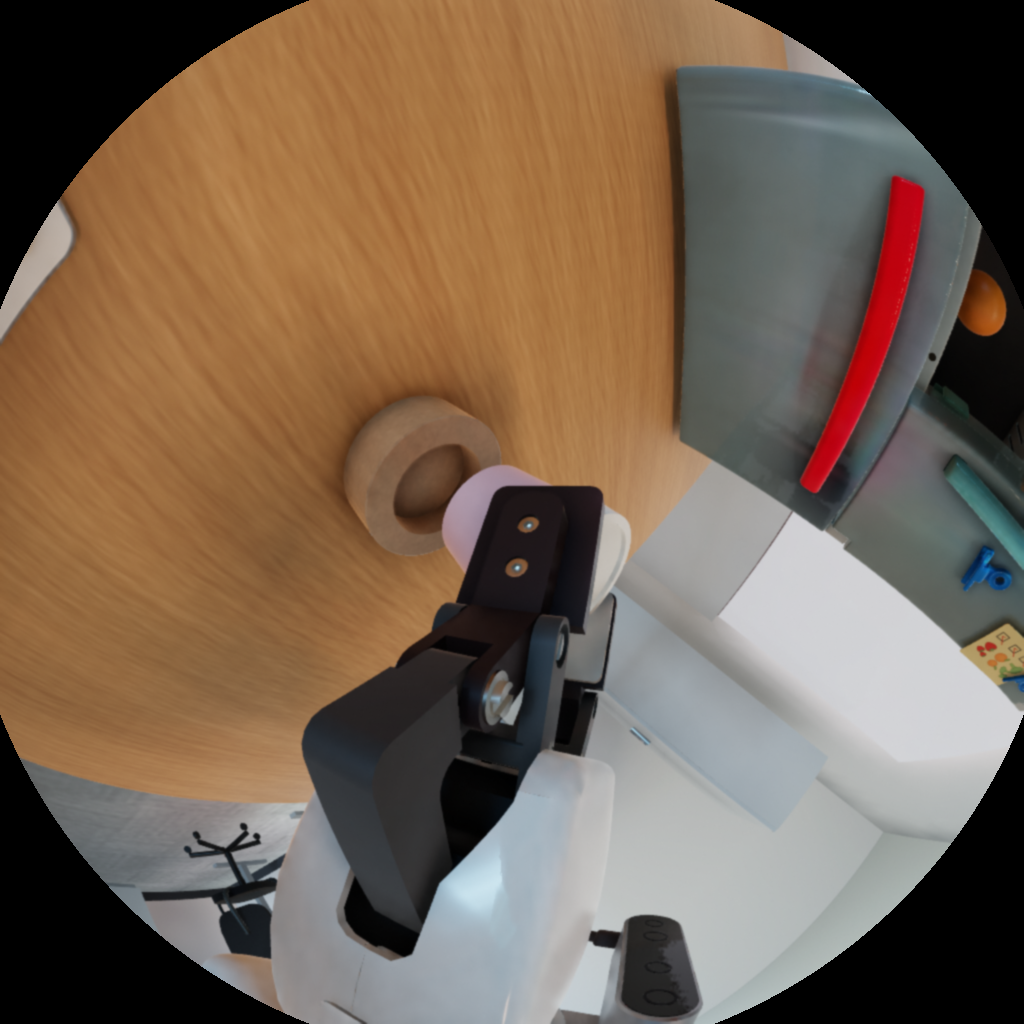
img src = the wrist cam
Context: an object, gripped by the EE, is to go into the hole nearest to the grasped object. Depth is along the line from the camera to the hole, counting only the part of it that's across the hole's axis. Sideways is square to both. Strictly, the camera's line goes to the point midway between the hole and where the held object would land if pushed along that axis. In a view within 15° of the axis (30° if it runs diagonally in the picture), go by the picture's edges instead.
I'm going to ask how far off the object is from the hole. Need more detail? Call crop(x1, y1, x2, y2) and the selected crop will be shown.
crop(330, 380, 560, 610)
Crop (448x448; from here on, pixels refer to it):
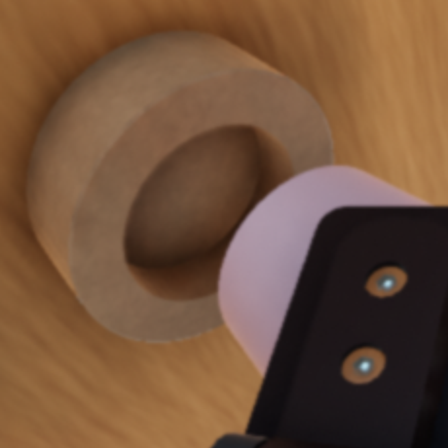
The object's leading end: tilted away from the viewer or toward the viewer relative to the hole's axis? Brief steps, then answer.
If it were straight, the object would be seen about 54° from end-on
It's seen about 48° from end-on
Its rear end leans 54 - 48 = 6° toward the viewer, so its leading end points away from the viewer
Answer: Away
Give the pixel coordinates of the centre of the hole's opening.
(213, 217)
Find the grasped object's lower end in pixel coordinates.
(310, 262)
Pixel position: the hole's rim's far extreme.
(262, 258)
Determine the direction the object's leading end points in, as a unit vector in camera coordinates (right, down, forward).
[-0.61, -0.48, 0.63]
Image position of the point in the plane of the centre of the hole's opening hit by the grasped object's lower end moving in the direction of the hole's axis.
(226, 190)
